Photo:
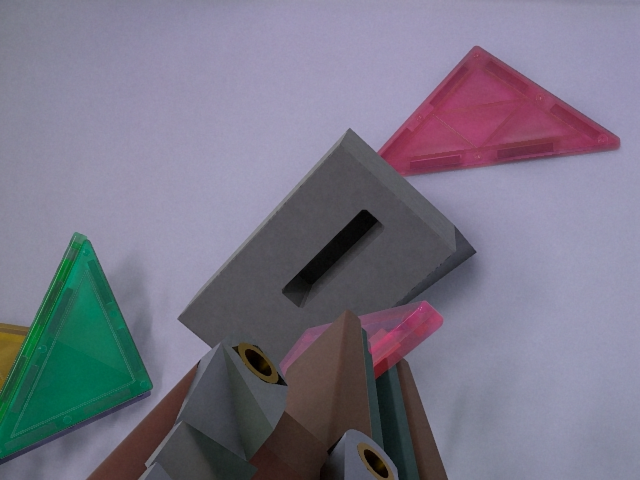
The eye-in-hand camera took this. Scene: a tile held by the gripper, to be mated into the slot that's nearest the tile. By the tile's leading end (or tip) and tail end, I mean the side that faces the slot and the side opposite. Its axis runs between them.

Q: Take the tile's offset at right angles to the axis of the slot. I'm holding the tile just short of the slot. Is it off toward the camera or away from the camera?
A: It's off away from the camera.
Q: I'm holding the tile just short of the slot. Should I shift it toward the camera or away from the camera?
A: I should shift it toward the camera.
